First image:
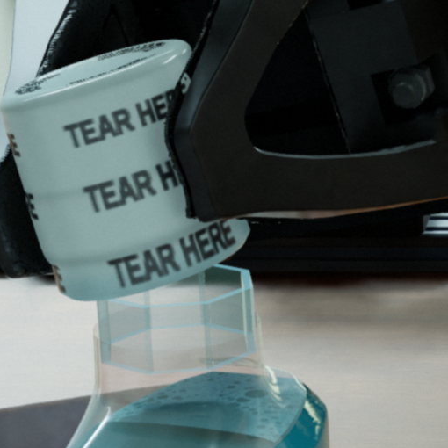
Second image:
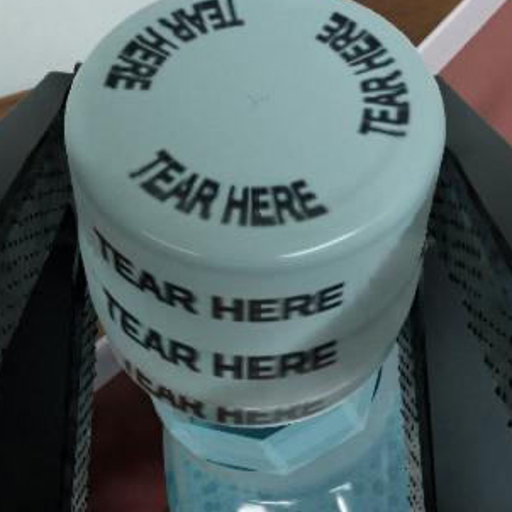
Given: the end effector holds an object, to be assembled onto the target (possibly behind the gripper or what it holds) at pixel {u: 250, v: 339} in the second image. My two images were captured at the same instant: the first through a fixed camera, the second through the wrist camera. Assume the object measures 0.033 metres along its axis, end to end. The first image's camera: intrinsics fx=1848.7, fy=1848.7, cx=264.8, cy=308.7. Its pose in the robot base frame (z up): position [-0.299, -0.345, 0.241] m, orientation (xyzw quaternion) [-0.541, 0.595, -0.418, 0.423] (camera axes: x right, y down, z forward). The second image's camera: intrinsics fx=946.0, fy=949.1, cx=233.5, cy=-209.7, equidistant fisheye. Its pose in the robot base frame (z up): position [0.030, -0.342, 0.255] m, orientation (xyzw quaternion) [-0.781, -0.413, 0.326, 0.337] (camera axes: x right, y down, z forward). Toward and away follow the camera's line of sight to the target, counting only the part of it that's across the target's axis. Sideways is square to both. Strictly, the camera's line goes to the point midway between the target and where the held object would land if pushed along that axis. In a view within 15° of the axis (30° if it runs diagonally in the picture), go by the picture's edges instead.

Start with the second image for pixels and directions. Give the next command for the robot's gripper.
Swing the object's rear end 14° to the left, pivoting on its lower end. Shift the object 2.5 mm to the left and 2.7 mm nearer to the camera. Then guide it straight on.

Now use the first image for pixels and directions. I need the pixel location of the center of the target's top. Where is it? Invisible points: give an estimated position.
(174, 283)

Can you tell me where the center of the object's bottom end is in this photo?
(156, 265)

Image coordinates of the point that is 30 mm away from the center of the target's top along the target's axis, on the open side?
(161, 98)

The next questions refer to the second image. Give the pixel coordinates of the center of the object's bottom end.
(251, 295)

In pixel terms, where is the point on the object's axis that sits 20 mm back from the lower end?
(253, 189)

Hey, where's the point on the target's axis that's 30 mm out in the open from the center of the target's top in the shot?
(170, 209)

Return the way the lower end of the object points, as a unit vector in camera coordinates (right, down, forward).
[0.01, 0.86, 0.51]

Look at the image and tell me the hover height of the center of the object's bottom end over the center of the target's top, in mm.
4.0

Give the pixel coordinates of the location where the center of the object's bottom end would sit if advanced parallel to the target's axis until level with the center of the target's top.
(259, 309)

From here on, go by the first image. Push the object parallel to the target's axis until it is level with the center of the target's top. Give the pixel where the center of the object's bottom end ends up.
(158, 289)
